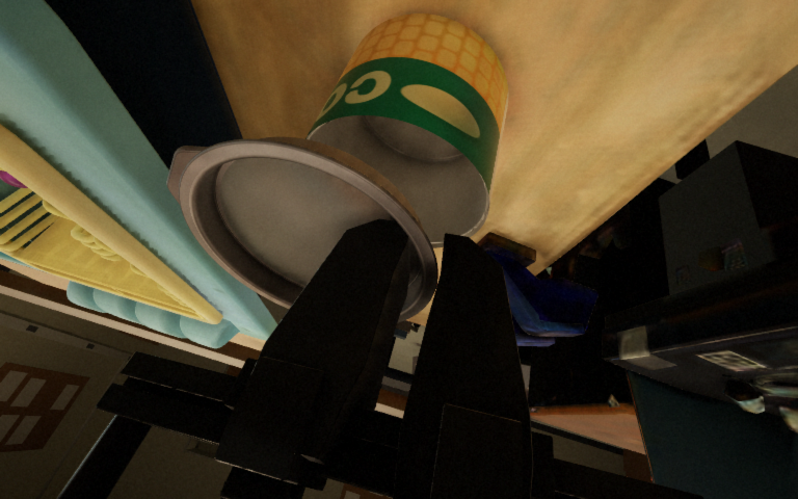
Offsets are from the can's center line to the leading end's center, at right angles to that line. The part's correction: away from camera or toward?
Away from the camera.
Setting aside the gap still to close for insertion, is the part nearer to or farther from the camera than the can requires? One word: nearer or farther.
nearer
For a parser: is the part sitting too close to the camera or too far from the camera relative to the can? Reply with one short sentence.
It is too close to the camera.
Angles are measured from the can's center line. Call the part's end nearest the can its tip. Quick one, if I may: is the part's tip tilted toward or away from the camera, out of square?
Away
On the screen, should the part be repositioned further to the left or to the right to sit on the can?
It should be repositioned further to the right.
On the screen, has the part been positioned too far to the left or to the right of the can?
It has been positioned too far to the left.
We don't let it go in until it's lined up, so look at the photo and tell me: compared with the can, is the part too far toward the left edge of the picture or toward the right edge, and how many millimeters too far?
Toward the left edge, 14.8 mm
